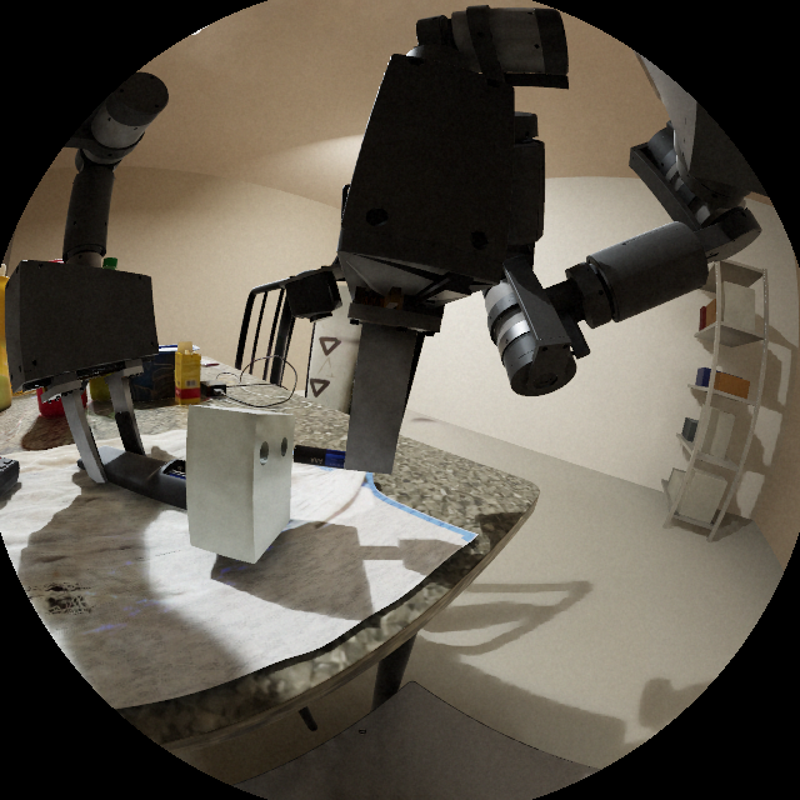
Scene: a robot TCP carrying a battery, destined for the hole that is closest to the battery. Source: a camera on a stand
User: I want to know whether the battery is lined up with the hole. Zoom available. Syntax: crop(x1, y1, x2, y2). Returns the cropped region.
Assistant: crop(250, 380, 380, 510)
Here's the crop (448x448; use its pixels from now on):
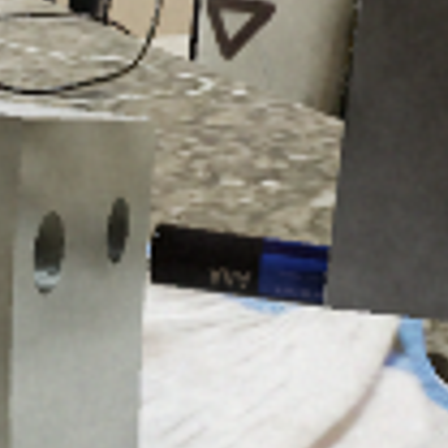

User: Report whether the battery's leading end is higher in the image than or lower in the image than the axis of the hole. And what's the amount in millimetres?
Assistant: Lower, 2.8 mm

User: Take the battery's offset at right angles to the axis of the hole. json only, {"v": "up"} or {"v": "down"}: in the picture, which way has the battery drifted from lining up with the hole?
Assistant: {"v": "down"}

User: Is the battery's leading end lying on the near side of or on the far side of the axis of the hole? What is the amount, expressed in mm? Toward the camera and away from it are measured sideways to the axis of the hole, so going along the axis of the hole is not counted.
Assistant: Can't tell exactly from this view: somewhere between 7.0 mm to the near side and 3.0 mm to the far side. A closer look or another angle would help.

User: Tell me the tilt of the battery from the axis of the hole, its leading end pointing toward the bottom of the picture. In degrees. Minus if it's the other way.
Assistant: -1

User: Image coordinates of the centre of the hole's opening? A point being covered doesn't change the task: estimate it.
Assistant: [118, 230]

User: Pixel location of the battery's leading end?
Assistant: [152, 252]

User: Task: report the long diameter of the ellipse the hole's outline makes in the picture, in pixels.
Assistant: 69 px

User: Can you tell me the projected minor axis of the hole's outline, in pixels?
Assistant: 21 px

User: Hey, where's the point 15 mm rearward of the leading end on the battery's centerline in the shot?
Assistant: [242, 265]

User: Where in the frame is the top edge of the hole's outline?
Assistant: [122, 196]

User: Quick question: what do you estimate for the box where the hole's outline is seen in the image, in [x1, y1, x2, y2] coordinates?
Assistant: [106, 196, 128, 265]

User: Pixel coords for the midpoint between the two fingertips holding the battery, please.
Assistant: [405, 280]

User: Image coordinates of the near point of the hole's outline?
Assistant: [107, 228]

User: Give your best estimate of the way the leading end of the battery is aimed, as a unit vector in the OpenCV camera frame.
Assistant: [-0.97, -0.14, -0.18]

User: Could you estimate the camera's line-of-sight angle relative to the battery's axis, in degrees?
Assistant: 81°

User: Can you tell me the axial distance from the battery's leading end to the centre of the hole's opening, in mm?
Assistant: 6.9 mm

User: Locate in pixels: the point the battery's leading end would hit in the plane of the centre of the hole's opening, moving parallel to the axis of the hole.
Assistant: [112, 247]

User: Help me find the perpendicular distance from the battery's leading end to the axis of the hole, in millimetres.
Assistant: 3.6 mm
